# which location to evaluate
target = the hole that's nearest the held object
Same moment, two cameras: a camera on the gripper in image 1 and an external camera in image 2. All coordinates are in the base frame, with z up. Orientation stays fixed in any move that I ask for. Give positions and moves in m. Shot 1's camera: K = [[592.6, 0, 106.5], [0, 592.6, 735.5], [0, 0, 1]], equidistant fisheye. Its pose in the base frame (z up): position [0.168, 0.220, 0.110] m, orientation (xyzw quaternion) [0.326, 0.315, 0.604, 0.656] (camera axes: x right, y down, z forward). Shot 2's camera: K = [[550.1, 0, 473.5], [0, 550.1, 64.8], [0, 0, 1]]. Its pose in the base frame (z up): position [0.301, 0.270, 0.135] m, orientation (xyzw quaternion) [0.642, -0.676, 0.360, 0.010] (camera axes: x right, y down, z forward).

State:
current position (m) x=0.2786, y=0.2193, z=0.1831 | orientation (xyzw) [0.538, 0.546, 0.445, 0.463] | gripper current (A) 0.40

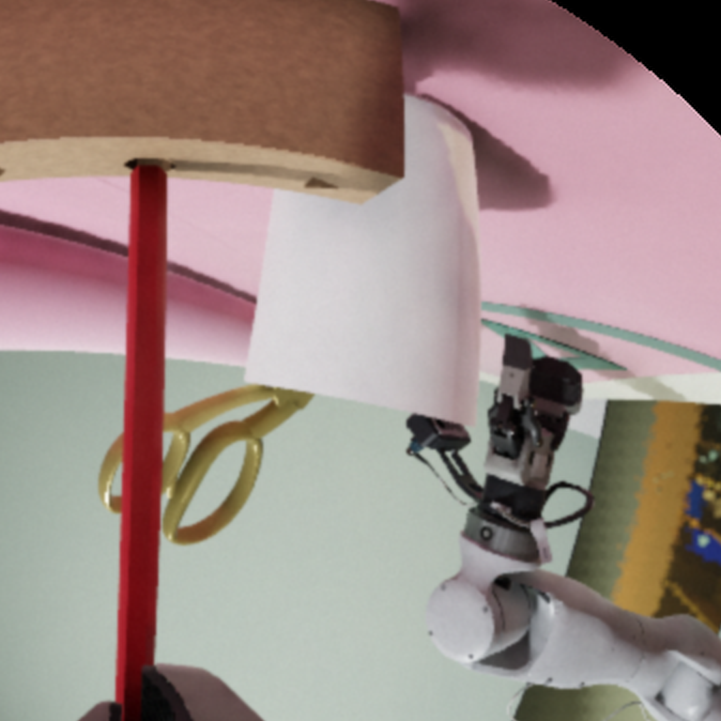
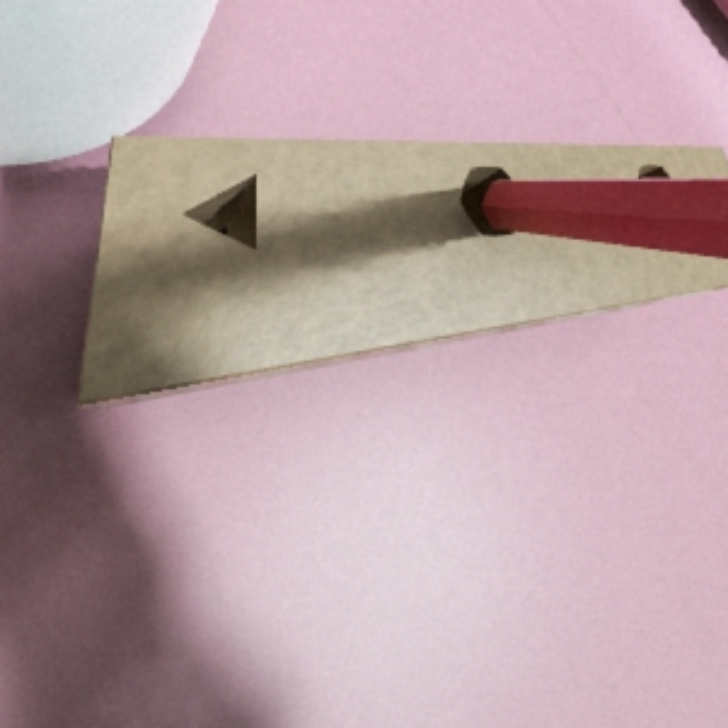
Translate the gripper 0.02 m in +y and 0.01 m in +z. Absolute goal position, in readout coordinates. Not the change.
x=0.2786, y=0.2393, z=0.1931
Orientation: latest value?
[0.538, 0.546, 0.445, 0.463]
